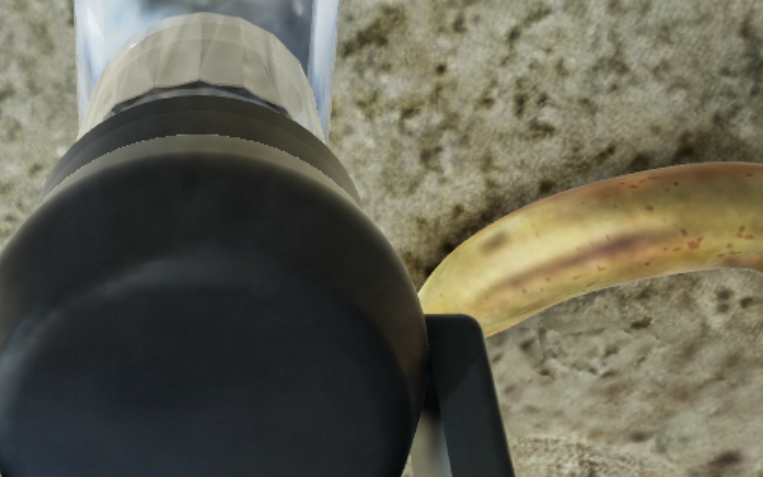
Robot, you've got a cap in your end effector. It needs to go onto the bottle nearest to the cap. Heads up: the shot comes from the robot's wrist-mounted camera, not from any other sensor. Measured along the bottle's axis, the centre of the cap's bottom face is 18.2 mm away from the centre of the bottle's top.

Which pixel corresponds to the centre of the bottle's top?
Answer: [196, 214]

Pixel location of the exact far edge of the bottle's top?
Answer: [190, 327]

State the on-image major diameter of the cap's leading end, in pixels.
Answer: 336 px

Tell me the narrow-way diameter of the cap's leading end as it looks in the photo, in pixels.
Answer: 295 px

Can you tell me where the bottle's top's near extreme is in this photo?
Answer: [202, 85]

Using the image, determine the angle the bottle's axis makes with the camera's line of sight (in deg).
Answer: 27°

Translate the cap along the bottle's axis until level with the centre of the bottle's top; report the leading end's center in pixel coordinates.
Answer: [199, 198]

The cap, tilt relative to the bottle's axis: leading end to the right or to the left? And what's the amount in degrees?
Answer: left, 1°

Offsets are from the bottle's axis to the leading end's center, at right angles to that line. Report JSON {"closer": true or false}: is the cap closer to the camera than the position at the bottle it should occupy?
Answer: {"closer": true}

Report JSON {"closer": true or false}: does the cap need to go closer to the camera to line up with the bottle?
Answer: {"closer": false}

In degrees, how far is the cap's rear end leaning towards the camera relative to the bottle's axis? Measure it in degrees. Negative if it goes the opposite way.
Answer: 1

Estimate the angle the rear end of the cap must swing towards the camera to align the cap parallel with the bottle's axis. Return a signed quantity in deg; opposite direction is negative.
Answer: -1

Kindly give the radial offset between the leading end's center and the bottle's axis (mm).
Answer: 3 mm
